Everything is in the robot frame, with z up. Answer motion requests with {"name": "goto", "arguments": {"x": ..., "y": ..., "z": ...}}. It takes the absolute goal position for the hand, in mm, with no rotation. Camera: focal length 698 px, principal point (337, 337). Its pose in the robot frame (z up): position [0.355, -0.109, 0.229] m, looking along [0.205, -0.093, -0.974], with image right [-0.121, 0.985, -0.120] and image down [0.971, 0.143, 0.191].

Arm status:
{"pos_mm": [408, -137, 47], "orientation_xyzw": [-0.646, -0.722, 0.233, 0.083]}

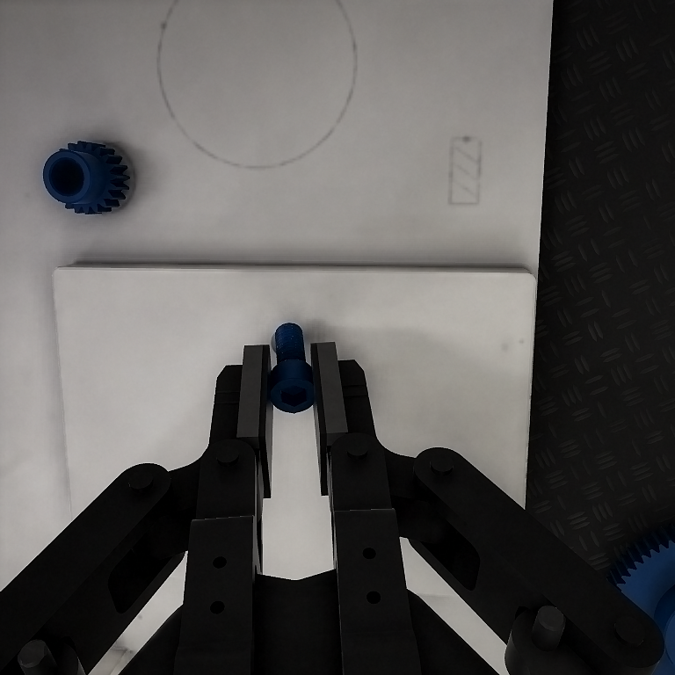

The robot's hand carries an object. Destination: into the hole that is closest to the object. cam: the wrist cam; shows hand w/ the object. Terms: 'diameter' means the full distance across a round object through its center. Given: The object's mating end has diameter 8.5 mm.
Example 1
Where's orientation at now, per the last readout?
[-0.646, -0.722, 0.233, 0.083]

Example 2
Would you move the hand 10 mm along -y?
{"name": "goto", "arguments": {"x": 408, "y": -147, "z": 47}}
